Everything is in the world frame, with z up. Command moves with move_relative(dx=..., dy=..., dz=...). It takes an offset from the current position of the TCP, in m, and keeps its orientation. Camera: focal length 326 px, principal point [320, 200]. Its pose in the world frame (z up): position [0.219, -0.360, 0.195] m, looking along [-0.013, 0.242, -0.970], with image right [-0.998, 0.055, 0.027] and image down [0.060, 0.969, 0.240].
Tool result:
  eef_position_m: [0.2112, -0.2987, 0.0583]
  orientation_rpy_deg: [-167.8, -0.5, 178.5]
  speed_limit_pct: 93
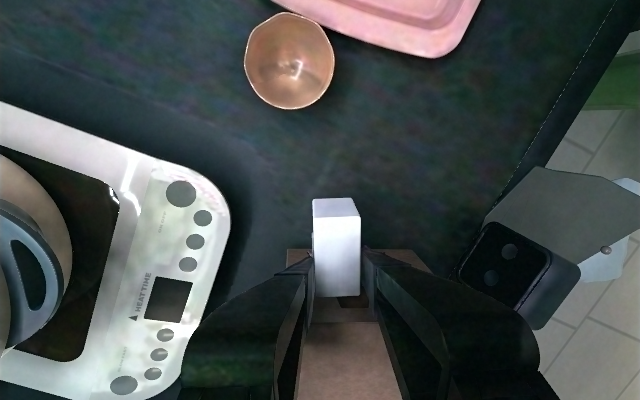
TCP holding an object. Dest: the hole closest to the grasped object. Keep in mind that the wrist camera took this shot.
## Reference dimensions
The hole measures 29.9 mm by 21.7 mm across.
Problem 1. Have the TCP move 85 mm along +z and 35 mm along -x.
move_relative(dx=-0.0350, dy=0.0000, dz=0.0850)
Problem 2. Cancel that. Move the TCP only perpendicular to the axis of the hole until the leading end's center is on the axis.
move_relative(dx=-0.0107, dy=0.0010, dz=0.0001)
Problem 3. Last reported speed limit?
93%
